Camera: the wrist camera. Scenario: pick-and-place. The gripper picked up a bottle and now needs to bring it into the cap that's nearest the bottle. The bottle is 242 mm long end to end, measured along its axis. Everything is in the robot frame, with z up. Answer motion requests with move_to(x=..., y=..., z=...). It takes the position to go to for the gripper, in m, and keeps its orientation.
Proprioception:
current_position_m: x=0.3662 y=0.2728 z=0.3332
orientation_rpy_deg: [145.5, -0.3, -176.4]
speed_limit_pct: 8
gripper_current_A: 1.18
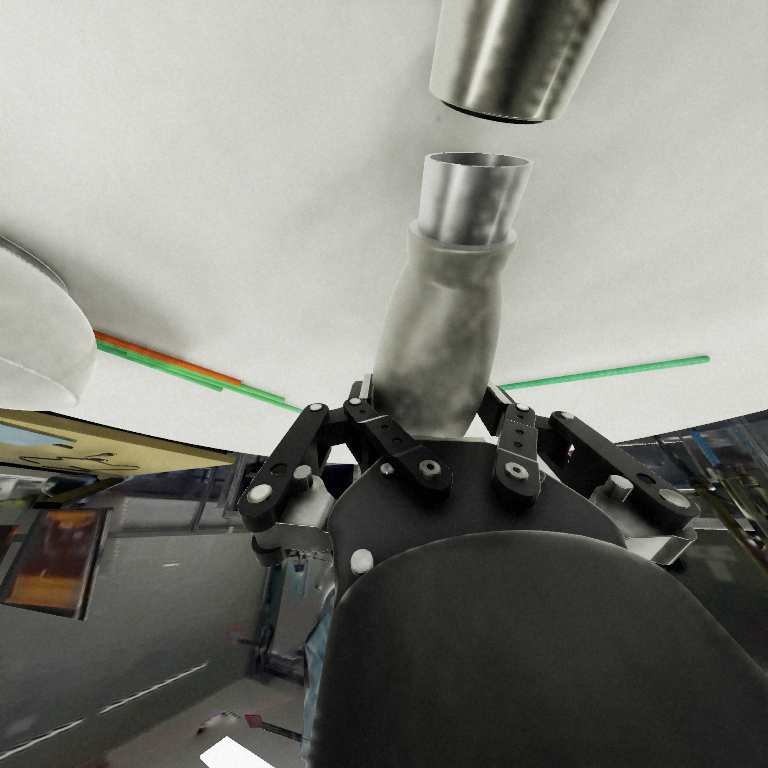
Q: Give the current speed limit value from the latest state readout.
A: 8%
